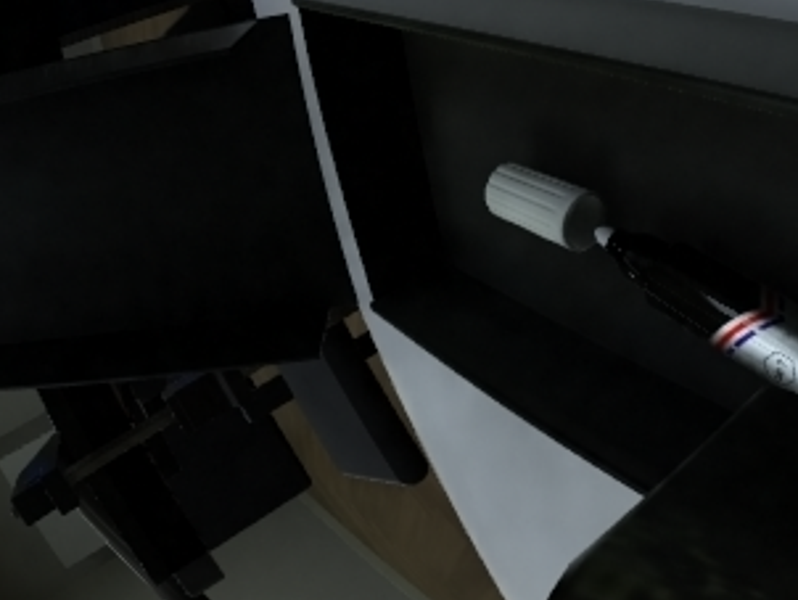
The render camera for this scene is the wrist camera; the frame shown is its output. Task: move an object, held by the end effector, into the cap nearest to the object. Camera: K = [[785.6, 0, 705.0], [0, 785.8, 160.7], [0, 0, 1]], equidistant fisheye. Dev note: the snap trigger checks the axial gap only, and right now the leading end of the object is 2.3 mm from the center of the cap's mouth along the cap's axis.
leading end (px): (596, 230)
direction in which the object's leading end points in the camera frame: [-0.77, -0.38, 0.51]
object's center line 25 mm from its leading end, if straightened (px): (686, 266)
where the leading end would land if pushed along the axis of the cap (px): (589, 227)

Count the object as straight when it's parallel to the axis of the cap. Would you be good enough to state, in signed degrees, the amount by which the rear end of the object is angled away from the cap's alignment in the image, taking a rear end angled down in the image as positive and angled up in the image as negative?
+8°

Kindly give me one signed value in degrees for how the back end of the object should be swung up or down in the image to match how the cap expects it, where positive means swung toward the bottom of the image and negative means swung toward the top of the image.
-8°

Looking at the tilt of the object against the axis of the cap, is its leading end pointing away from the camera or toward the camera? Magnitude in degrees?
toward, 4°

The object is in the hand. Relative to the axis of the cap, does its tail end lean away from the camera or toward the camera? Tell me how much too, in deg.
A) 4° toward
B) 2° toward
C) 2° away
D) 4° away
D

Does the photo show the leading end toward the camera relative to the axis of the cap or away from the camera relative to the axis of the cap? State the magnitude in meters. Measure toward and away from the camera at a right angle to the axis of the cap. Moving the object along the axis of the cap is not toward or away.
away, 0.0016 m
